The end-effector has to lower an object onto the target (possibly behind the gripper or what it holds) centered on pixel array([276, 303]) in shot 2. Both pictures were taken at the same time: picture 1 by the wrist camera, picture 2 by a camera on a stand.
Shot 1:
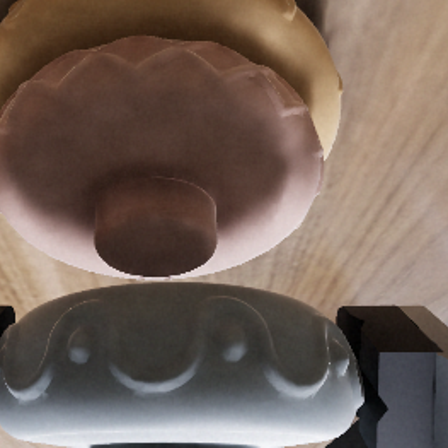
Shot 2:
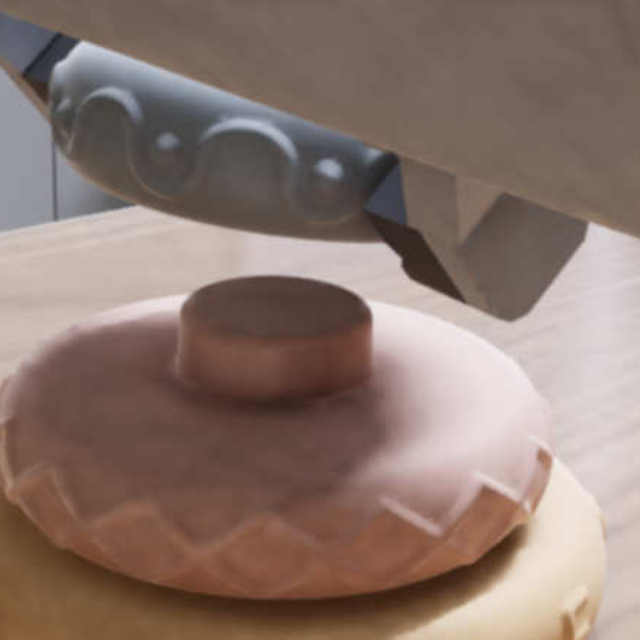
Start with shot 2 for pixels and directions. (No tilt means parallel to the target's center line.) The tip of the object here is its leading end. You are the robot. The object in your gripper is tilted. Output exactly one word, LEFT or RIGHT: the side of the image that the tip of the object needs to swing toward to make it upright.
RIGHT
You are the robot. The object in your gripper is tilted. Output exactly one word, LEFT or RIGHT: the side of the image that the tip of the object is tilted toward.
LEFT
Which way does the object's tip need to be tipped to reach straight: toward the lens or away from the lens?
Away from the lens, by 4°.
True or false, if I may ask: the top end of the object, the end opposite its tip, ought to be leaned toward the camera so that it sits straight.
True
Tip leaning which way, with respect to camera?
Toward the camera.
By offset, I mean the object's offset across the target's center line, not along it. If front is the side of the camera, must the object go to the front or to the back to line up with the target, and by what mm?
To the front, 3.7 mm.
